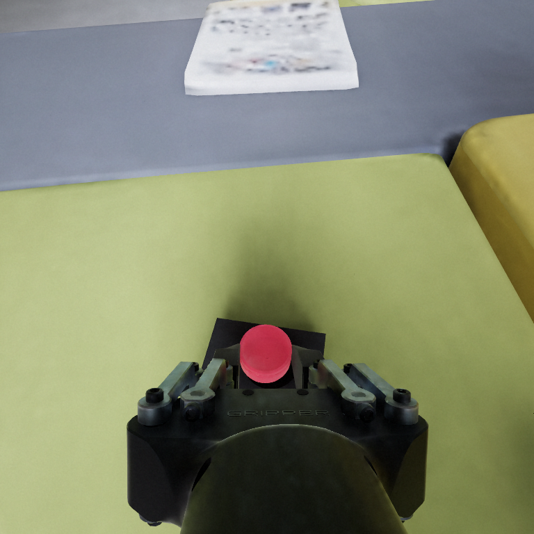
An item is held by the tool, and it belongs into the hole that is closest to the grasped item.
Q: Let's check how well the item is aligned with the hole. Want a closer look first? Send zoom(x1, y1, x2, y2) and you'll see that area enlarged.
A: zoom(210, 290, 330, 410)
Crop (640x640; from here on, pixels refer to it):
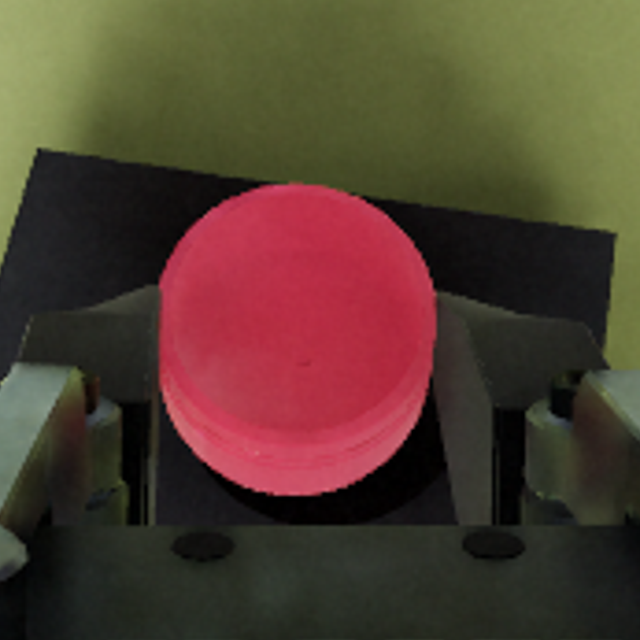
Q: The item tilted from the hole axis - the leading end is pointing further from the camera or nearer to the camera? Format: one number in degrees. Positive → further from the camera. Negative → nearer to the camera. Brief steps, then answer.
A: Leading end at x=293, y=371
10 mm back along its center line: x=295, y=337
If it were straight, that would be at x=289, y=336
The difference has a component of 1.7 px nearer to the camera
At about 8.05 px/mm, that's 1.7 / 8.05 = 0.2 mm
Its top leans asin(0.2 / 10) = 1° that way, so its leading end points further from the camera
Answer: 1
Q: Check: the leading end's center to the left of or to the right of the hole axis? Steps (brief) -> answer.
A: Leading end at x=293, y=371, hole at x=325, y=382
Gap along the axis ≈ 2.2 mm
Pushed straight in, it lands at x=294, y=378
Its miss has a component of 30.0 px to the left
Scale that way ≈ 8.26 px/mm
Offset = 30.0 / 8.26 = 3.6 mm
Answer: left
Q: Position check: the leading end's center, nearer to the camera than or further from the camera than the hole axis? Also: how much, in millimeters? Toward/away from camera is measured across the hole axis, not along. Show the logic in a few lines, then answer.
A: Leading end at x=293, y=371, hole at x=325, y=382
Gap along the axis ≈ 2.2 mm
Pushed straight in, it lands at x=294, y=378
Its miss has a component of 7.1 px further from the camera
Scale that way ≈ 7.84 px/mm
Offset = 7.1 / 7.84 = 0.9 mm
Answer: further, 0.9 mm
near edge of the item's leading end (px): x=307, y=499
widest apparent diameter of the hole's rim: 292 px
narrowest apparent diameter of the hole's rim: 276 px
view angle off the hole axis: 23 deg
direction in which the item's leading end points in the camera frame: [-0.02, 0.60, 0.80]
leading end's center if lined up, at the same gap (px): x=324, y=374
